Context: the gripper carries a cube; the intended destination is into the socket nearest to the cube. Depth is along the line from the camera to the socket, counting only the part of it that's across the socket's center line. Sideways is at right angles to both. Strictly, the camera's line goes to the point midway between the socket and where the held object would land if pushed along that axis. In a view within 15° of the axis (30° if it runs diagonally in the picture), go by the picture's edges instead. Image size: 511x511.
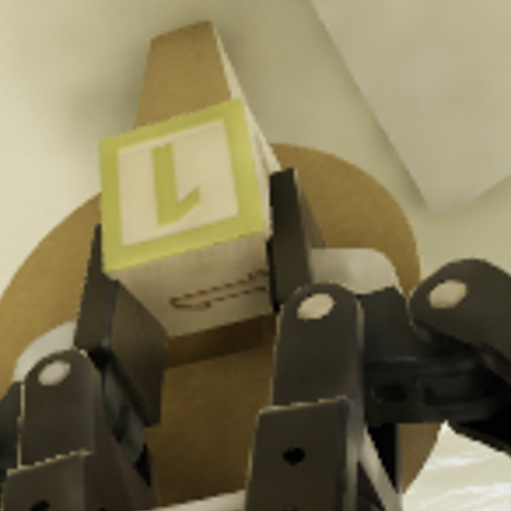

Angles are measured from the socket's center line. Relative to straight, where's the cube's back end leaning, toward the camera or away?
It's leaning toward the camera.
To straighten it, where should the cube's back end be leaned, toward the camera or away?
It should be leaned away from the camera.
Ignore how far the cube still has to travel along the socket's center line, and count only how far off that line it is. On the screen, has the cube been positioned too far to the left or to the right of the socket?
It has been positioned too far to the right.
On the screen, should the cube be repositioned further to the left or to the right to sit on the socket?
It should be repositioned further to the left.
